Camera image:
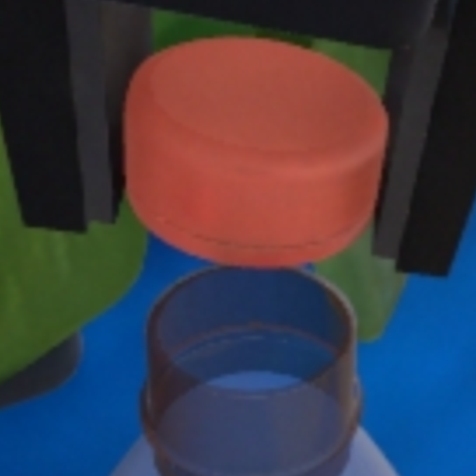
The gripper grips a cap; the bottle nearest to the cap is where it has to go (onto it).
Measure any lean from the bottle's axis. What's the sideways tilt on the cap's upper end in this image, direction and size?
Right, 4°
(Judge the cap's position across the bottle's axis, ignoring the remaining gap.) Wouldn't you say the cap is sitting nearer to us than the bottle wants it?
No
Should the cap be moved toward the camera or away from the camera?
toward the camera
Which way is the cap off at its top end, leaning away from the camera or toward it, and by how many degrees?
Away from the camera, 2°
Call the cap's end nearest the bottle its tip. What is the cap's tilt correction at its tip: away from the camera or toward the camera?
The tip needs 2° away from the camera.
